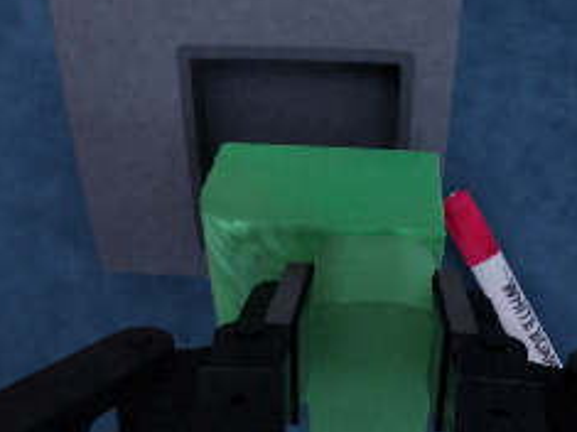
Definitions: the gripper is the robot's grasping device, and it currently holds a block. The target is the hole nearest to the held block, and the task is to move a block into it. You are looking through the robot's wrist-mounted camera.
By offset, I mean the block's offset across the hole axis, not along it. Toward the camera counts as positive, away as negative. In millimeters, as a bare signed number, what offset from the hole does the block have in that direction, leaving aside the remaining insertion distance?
-12
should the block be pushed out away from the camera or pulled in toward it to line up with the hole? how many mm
pulled in toward the camera, 12 mm
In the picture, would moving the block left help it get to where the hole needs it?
Yes
